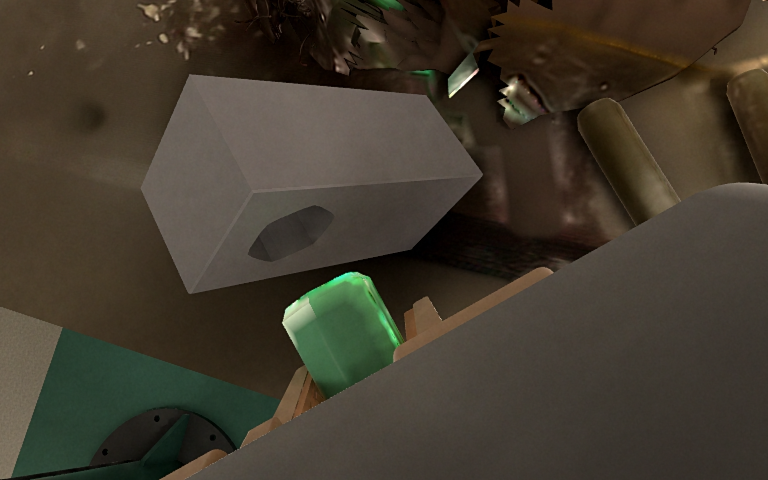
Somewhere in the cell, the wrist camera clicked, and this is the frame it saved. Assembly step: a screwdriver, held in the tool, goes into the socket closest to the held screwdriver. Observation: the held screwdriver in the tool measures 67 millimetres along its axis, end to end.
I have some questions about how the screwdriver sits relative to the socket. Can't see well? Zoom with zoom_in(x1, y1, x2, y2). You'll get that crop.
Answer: zoom_in(170, 150, 420, 400)
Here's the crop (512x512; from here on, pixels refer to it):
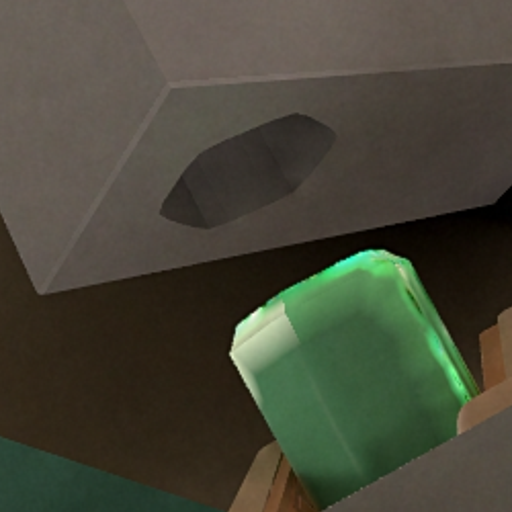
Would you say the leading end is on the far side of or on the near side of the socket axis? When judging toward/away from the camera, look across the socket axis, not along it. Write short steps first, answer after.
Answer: Leading end at (309, 281), socket at (250, 173)
Gap along the axis ≈ 18.4 mm
Pushed straight in, it lands at (243, 161)
Its miss has a component of 13.9 px to the near side
Scale that way ≈ 3.3 px/mm
Offset = 13.9 / 3.3 = 4.2 mm
So: near side
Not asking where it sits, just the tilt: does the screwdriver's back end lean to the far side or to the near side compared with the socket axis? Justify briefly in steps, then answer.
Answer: If it were straight, the screwdriver would be seen about 71° from end-on
It's seen about 82° from end-on
Its back end leans 82 - 71 = 11° to the far side, so its leading end points to the near side
So: far side
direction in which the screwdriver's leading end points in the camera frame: [-0.48, -0.86, 0.15]
